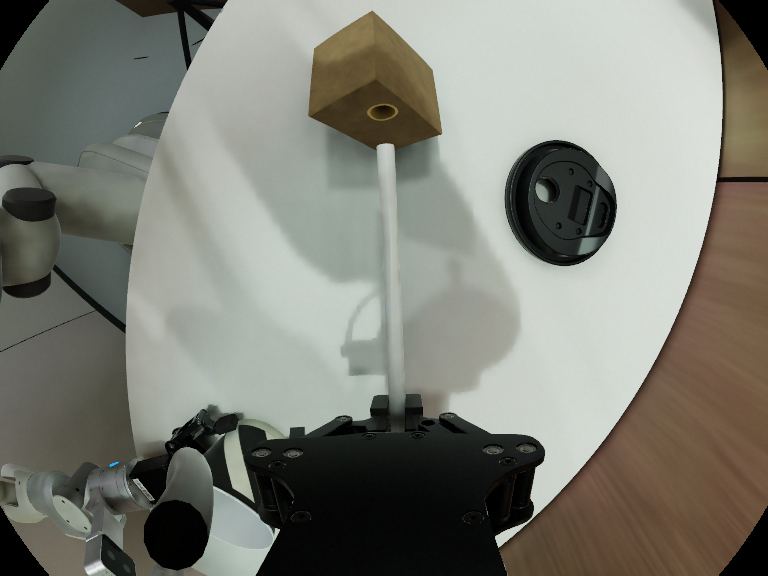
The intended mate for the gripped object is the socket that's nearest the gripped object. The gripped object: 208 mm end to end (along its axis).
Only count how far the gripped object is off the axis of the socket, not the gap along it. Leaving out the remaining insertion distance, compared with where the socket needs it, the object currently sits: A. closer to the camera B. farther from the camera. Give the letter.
B

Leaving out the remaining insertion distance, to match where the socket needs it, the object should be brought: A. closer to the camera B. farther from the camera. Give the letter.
A

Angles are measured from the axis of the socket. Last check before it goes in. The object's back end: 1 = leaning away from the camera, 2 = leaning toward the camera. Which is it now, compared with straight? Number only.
1

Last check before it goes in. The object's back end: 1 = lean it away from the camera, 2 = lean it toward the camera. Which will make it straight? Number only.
2

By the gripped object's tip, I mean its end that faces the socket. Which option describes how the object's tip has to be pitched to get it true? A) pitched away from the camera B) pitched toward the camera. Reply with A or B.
A
